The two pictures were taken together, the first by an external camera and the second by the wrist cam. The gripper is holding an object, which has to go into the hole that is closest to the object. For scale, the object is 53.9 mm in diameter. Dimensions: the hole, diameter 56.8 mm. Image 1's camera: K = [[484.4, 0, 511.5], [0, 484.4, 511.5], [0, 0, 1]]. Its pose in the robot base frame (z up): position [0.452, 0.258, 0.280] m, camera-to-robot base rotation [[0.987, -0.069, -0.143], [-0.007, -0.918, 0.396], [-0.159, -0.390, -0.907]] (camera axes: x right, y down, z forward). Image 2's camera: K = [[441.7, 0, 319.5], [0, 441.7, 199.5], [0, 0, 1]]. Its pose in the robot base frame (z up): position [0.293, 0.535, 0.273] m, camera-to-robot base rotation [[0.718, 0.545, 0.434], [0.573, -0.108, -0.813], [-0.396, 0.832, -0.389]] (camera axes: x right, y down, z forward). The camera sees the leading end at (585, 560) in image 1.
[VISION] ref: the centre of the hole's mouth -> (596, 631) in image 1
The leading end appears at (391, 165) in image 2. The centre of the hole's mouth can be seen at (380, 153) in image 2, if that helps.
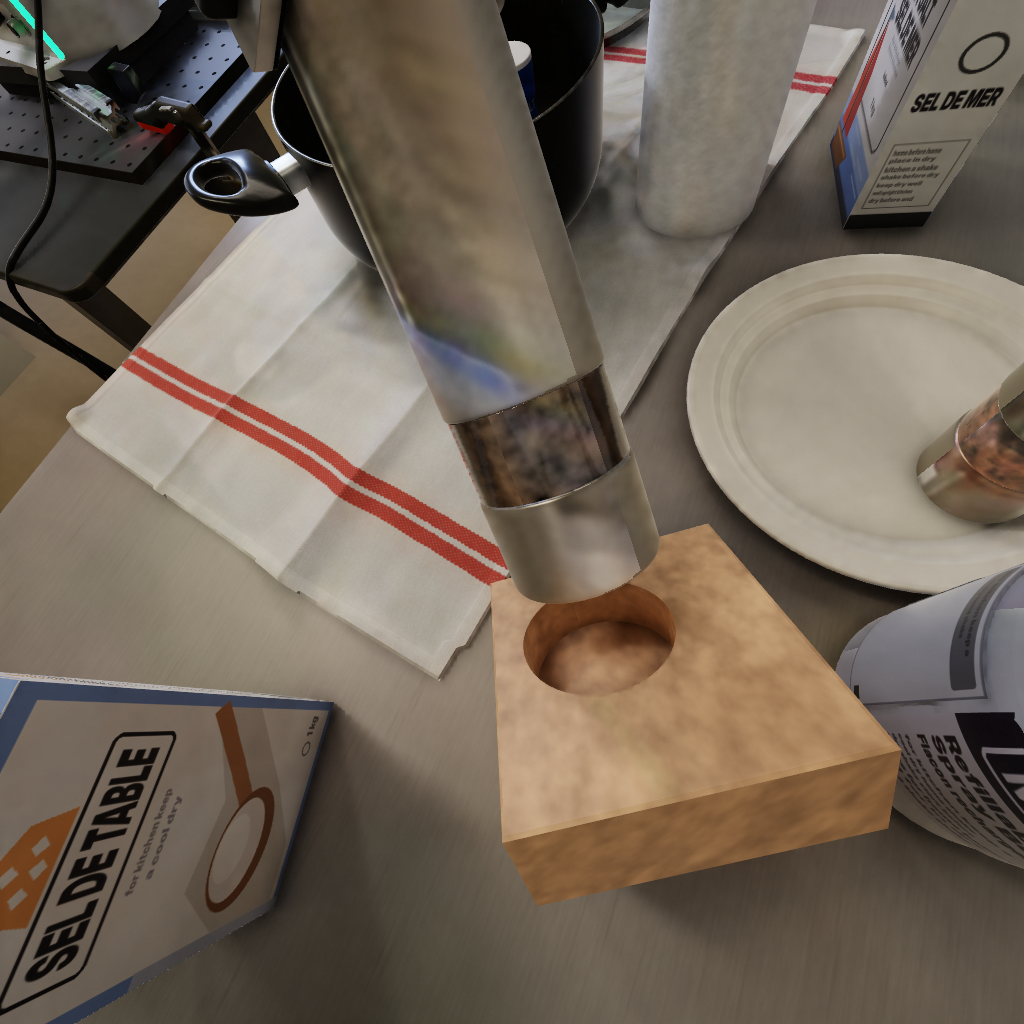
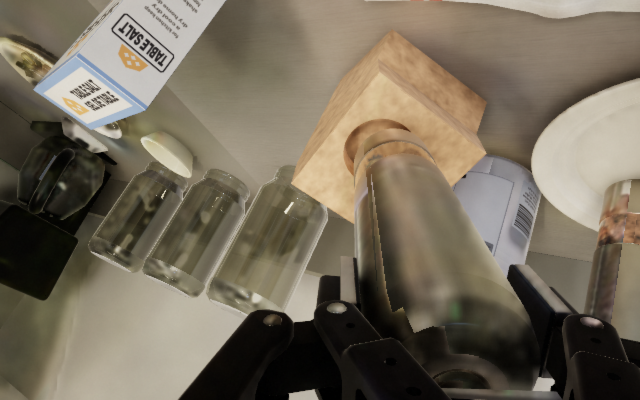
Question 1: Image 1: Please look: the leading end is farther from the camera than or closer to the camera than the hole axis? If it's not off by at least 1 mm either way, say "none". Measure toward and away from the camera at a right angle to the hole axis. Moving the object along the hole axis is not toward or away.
Farther
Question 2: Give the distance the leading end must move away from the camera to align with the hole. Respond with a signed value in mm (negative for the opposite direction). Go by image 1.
-8
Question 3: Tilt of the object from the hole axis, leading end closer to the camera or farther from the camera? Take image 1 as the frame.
Closer
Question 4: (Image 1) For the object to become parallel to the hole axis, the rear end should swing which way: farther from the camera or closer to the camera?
Closer
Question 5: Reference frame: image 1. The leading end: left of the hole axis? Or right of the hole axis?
Right
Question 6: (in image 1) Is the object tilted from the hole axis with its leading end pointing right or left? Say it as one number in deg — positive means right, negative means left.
+5
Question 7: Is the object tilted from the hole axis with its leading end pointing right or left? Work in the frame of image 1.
Right
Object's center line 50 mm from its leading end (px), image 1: (538, 432)
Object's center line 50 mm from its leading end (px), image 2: (398, 189)
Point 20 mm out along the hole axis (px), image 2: (381, 165)
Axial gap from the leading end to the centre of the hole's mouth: 27 mm
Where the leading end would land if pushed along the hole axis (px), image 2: (389, 149)
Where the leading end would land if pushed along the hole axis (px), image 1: (600, 616)
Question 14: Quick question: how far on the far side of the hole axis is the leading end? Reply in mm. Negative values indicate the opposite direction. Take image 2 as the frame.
-3
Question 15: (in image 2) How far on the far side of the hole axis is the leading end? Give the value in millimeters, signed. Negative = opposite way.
-3
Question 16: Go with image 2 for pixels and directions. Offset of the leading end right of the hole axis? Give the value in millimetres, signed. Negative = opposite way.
+8
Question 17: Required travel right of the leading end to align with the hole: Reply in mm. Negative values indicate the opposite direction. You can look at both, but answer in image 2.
-8
